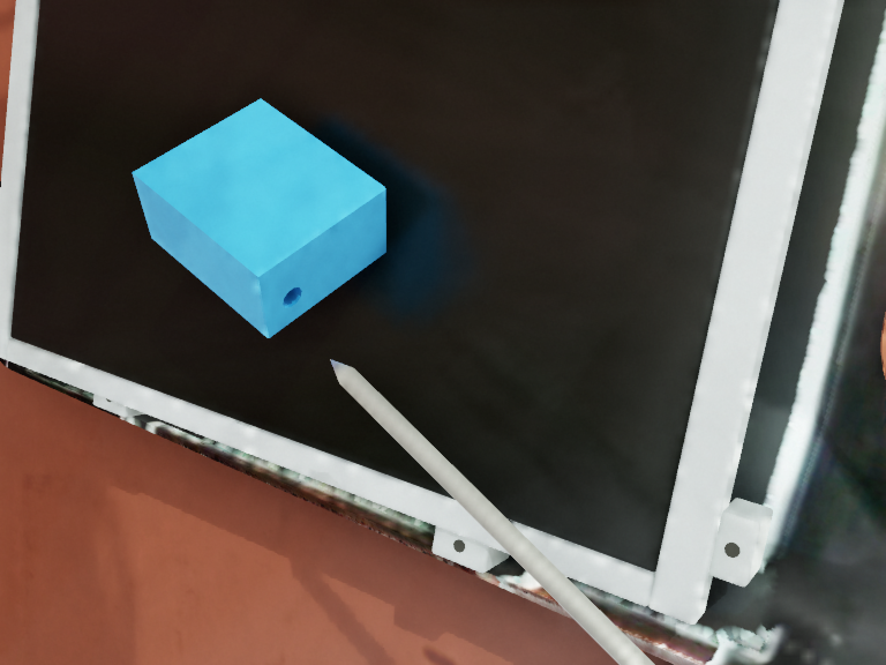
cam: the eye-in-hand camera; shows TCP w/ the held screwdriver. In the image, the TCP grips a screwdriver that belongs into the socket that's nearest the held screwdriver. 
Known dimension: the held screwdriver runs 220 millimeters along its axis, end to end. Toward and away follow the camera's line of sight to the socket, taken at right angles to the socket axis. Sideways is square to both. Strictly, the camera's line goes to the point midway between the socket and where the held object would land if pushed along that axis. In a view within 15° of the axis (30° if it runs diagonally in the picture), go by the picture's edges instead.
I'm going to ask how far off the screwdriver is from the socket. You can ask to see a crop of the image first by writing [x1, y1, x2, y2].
[220, 260, 440, 480]
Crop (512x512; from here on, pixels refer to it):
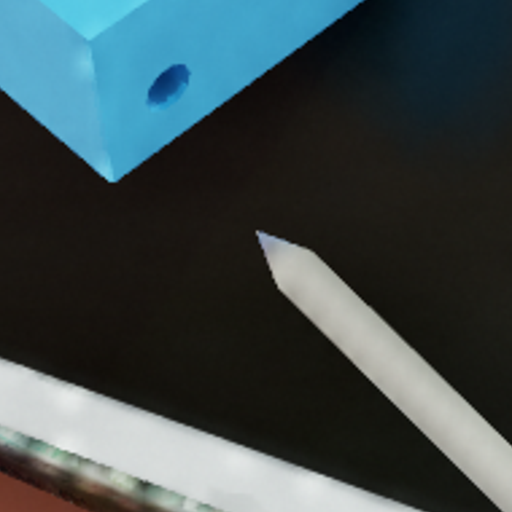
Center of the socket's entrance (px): (168, 88)
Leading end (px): (255, 230)
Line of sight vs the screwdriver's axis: 64°
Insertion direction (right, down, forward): [-0.73, -0.56, 0.39]
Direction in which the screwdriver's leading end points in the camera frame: [-0.69, -0.63, 0.37]
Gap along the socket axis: 20.4 mm
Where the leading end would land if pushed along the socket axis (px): (114, 112)
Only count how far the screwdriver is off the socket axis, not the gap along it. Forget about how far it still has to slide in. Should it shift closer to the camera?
No
